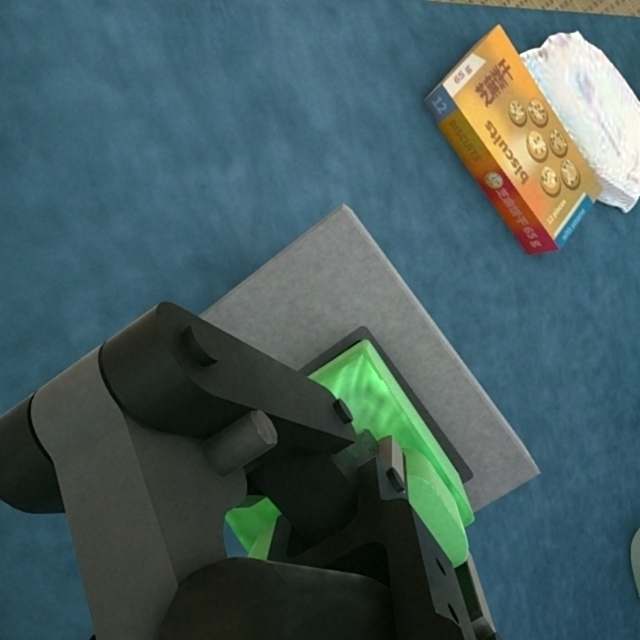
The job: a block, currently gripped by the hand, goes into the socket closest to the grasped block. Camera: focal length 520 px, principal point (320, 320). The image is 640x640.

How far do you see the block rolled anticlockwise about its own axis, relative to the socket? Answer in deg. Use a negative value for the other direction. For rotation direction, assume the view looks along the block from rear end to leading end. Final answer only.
-2
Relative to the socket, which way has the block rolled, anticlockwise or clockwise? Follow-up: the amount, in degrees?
clockwise, 2°
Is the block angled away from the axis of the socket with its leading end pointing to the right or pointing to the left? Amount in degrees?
left, 1°
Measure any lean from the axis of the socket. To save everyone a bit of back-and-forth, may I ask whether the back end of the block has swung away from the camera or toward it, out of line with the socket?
Toward
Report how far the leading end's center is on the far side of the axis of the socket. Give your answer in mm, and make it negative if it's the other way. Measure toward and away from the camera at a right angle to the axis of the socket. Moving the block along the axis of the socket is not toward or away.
-4.2
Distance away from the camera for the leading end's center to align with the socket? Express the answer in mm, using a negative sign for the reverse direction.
+4.2
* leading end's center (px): (339, 453)
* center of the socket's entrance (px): (338, 453)
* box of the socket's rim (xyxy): [225, 337, 460, 560]
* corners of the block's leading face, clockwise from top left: (224, 431), (366, 337), (460, 476), (313, 564)
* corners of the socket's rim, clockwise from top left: (225, 434), (360, 337), (460, 473), (317, 560)
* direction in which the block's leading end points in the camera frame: [0.13, -0.06, 0.99]
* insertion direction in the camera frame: [0.17, -0.12, 0.98]
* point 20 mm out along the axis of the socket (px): (330, 474)
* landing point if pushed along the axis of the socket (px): (342, 443)
